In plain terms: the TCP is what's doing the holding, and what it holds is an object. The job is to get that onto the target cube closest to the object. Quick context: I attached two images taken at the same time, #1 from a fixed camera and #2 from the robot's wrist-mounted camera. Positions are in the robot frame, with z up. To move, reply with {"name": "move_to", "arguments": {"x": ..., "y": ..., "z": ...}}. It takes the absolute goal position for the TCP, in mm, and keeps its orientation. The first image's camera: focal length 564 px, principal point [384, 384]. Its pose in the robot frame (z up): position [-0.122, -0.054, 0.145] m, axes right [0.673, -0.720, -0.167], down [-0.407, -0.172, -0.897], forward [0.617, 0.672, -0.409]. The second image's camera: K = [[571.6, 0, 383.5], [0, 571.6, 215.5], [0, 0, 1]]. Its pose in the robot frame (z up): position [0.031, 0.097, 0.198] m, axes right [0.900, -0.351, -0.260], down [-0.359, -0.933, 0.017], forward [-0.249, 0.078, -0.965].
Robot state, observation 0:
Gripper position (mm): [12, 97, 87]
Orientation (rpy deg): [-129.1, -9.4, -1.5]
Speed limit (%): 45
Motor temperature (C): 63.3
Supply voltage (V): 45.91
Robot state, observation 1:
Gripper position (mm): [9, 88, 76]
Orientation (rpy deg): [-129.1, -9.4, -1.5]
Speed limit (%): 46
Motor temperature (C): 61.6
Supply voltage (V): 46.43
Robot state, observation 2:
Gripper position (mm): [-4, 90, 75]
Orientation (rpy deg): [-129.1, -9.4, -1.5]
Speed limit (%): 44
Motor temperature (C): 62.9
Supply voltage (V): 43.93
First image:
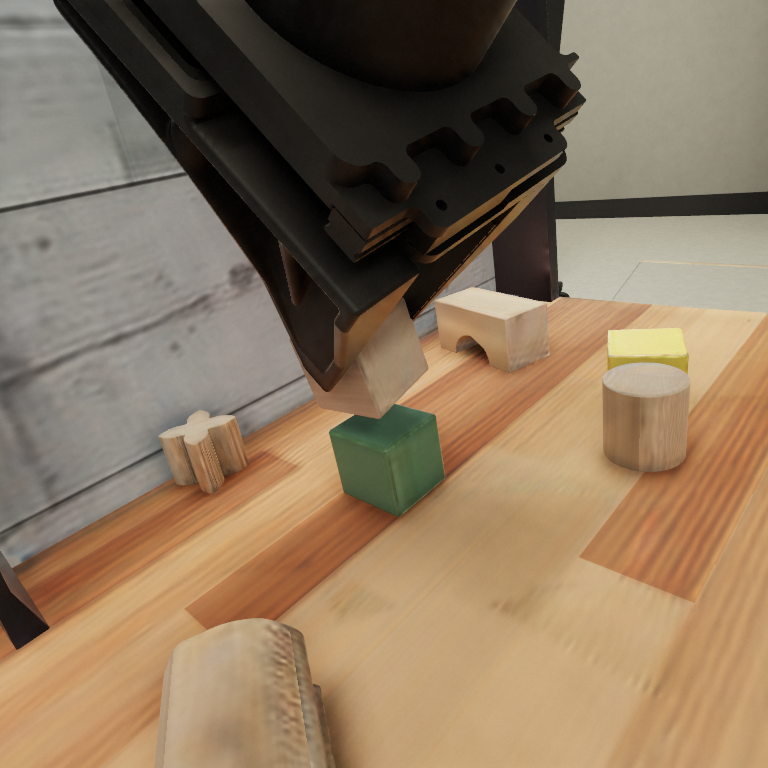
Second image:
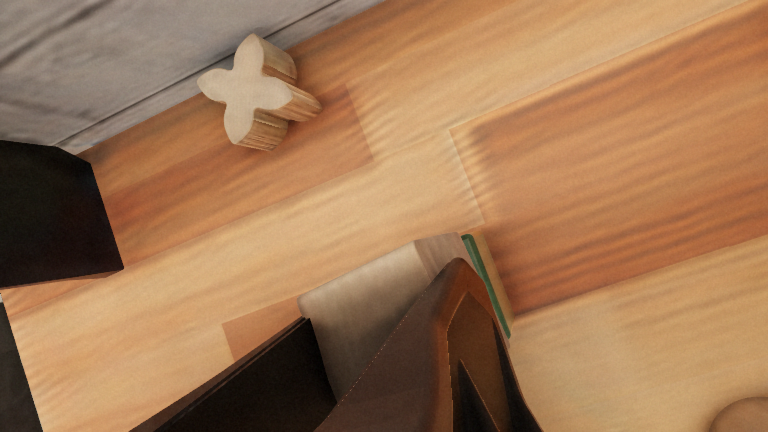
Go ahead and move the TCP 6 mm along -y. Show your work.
Now at [-4, 90, 75]
Move by [0, -6, 0]
x: -4 + 0 = -4
y: 90 - 6 = 84
z: 75 + 0 = 75
=> {"name": "move_to", "arguments": {"x": -4, "y": 84, "z": 75}}
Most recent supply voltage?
43.93 V
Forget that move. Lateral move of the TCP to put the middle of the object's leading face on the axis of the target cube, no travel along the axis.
{"name": "move_to", "arguments": {"x": -4, "y": 90, "z": 75}}
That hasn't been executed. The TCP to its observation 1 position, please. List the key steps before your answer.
Now at [-4, 90, 75]
Move by [13, -2, 1]
x: -4 + 13 = 9
y: 90 - 2 = 88
z: 75 + 1 = 76
=> {"name": "move_to", "arguments": {"x": 9, "y": 88, "z": 76}}
